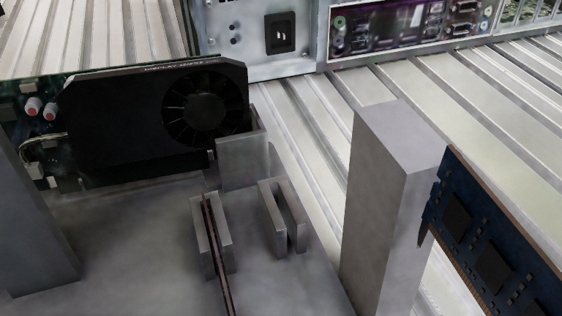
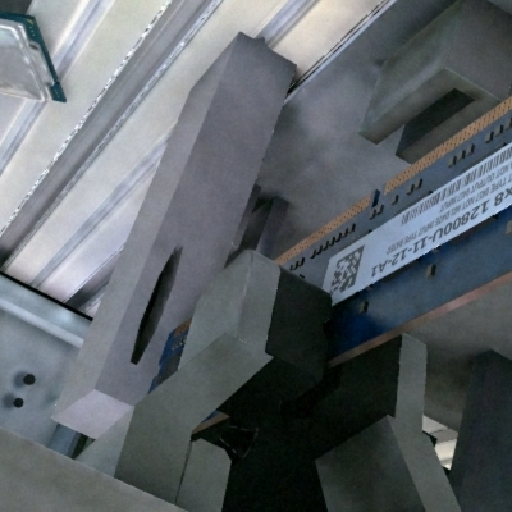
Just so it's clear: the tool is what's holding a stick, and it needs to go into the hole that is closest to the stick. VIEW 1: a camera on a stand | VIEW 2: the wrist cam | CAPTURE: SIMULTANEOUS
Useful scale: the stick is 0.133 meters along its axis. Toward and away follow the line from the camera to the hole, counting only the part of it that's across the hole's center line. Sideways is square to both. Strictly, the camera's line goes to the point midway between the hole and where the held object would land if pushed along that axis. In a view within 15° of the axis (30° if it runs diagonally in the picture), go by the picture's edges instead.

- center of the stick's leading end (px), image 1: x=434, y=184
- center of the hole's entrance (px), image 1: x=426, y=219
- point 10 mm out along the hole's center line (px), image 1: x=445, y=243
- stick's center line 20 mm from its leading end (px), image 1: x=478, y=242
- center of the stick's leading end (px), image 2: x=149, y=396
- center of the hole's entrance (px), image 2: x=157, y=301
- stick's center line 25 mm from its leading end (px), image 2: x=202, y=365
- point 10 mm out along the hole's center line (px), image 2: x=174, y=288
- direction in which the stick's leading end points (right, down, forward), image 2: [-0.47, 0.39, 0.79]
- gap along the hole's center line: 4 mm
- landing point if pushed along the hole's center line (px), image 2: x=143, y=400
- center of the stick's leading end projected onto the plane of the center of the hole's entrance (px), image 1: x=426, y=174

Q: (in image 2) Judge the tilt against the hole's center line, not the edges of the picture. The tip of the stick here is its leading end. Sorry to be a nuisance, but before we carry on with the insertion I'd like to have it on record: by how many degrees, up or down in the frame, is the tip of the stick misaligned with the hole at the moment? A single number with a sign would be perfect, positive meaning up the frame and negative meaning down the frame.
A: -3°

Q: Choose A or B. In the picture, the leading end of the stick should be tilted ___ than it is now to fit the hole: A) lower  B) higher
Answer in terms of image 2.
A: B

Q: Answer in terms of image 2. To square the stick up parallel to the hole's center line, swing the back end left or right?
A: left

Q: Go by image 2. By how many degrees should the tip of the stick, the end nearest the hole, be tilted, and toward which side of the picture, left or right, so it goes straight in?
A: 3° to the right

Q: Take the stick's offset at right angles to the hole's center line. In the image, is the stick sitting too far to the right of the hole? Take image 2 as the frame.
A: No

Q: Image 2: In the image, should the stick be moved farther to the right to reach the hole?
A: Yes

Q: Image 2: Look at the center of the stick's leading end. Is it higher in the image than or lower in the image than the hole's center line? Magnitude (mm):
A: 22 mm lower

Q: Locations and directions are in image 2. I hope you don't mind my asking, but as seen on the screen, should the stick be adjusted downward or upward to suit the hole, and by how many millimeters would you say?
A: Upward, 22 mm

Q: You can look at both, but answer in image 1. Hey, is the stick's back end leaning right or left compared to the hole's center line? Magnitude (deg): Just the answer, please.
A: 3 deg left

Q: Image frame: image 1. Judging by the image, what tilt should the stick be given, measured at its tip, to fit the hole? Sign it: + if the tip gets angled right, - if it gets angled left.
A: -3°
